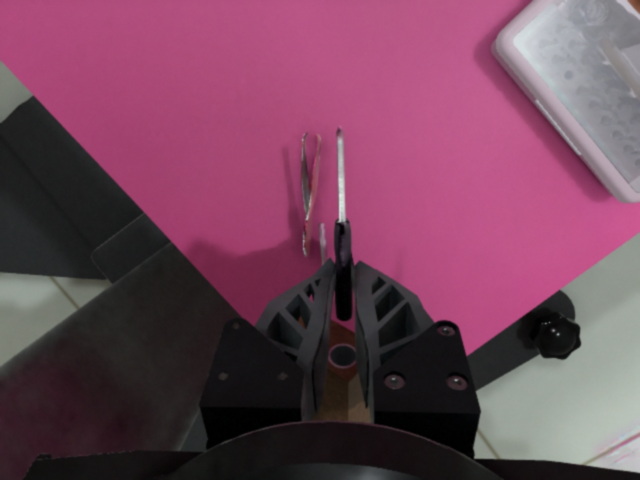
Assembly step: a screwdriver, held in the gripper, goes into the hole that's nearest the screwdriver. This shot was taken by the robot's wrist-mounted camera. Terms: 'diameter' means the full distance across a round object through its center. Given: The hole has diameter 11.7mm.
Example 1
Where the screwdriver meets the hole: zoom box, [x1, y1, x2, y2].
[270, 230, 430, 390]
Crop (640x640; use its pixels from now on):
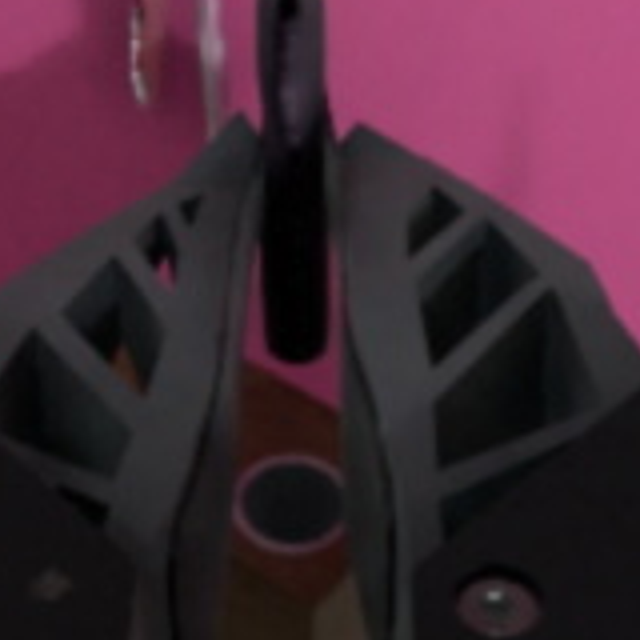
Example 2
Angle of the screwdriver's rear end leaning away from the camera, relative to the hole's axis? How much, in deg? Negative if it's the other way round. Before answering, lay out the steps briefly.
If it were straight, the screwdriver would be seen about 45° from end-on
It's seen about 50° from end-on
Its rear end leans 50 - 45 = 5° away from the camera, so its leading end points toward the camera
=> 5
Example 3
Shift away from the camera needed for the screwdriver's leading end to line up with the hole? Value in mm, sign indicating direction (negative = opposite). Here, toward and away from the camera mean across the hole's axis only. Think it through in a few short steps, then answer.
Leading end at (297, 346), hole at (292, 502)
Gap along the axis ≈ 23.2 mm
Pushed straight in, it lands at (298, 491)
Its miss has a component of 10.9 px away from the camera
Scale that way ≈ 6.83 px/mm
Offset = 10.9 / 6.83 = 1.6 mm
=> -1.6
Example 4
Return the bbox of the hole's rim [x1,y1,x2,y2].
[240, 462, 344, 544]
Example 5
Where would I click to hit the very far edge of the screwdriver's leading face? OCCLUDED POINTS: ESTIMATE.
(297, 325)
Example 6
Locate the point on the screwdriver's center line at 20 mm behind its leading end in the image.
(293, 194)
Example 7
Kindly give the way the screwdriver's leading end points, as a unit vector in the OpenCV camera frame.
[0.05, 0.85, 0.52]
